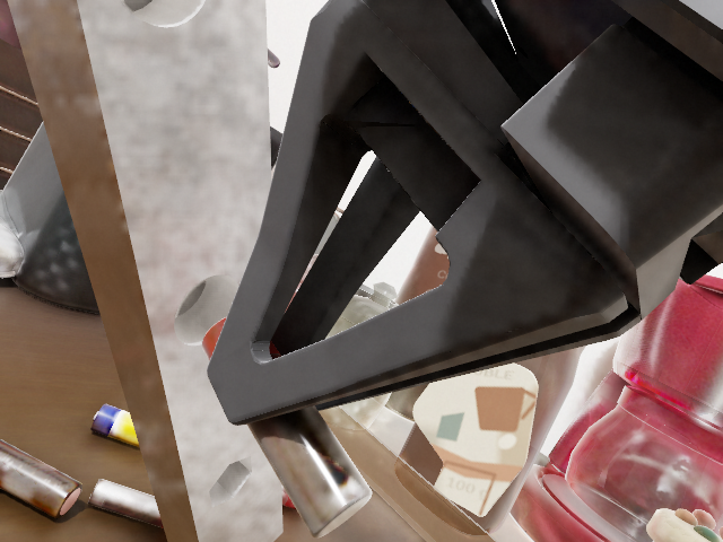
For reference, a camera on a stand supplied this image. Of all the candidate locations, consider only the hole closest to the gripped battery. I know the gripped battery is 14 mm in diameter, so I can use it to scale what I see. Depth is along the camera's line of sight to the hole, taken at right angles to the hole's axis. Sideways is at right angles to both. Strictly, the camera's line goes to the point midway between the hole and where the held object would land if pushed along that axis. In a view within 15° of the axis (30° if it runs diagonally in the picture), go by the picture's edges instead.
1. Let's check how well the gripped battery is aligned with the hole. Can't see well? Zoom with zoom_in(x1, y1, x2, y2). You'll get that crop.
zoom_in(50, 192, 400, 542)
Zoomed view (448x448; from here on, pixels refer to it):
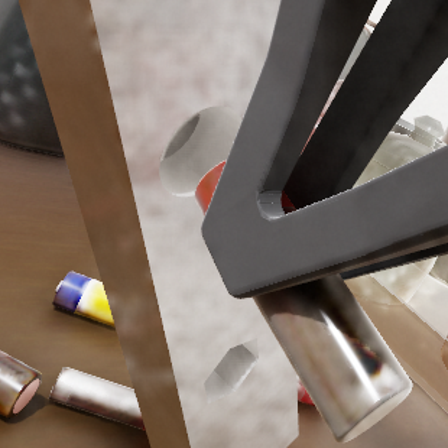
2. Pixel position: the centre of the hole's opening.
(203, 151)
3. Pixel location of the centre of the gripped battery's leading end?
(226, 174)
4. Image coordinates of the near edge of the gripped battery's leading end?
(208, 163)
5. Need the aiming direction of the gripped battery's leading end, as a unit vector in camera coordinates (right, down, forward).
[-0.58, -0.68, 0.45]
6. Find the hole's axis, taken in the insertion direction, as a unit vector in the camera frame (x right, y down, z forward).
[-0.77, -0.42, 0.48]
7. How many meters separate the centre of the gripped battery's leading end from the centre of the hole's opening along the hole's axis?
0.006 m
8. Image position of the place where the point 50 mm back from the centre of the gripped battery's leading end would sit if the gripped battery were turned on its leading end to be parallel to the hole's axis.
(441, 331)
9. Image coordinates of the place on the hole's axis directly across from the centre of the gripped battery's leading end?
(223, 165)
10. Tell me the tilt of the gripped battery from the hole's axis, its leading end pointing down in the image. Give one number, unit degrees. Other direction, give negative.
-18
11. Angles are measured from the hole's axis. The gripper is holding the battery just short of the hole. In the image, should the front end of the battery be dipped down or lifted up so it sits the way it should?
down
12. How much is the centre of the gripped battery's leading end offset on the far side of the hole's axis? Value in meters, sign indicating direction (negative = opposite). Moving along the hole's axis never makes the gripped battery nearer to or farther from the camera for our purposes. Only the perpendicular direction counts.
0.002
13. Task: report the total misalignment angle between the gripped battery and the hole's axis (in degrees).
19°
